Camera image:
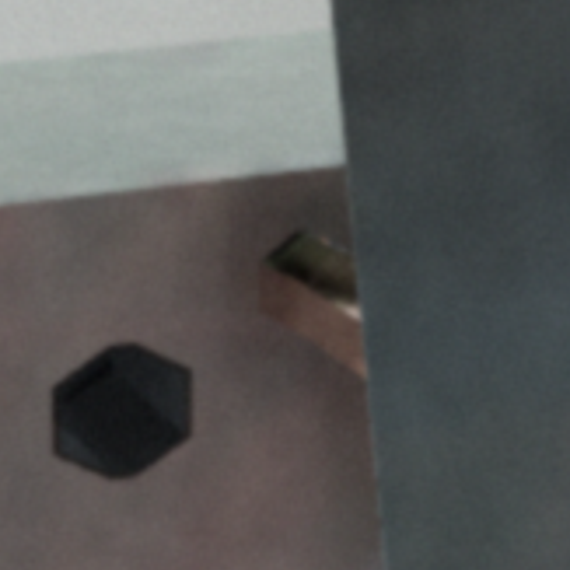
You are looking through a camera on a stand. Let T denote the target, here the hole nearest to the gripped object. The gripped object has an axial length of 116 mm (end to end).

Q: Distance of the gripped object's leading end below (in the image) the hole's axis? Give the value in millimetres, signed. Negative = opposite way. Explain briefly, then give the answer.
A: Leading end at [300, 279], hole at [122, 411]
Gap along the axis ≈ 1.5 mm
Pushed straight in, it lands at [288, 272]
Its miss has a component of 122.7 px up in the image
Scale that way ≈ 18.69 px/mm
Offset = 122.7 / 18.69 = 6.6 mm
Answer: -6.6

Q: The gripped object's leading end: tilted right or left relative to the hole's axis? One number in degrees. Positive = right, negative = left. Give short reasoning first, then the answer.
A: Leading end at [300, 279]
10 mm back along its center line: [402, 332]
If it were straight, that would be at [380, 334]
The difference has a component of 23.2 px right
At about 19.17 px/mm, that's 23.2 / 19.17 = 1.2 mm
Its rear end leans asin(1.2 / 10) = 7° that way, so its leading end points left
Answer: -7
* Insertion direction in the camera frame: [-0.32, -0.29, 0.90]
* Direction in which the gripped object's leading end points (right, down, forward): [-0.43, -0.28, 0.86]
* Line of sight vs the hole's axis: 27°
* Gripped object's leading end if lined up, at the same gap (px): [132, 420]
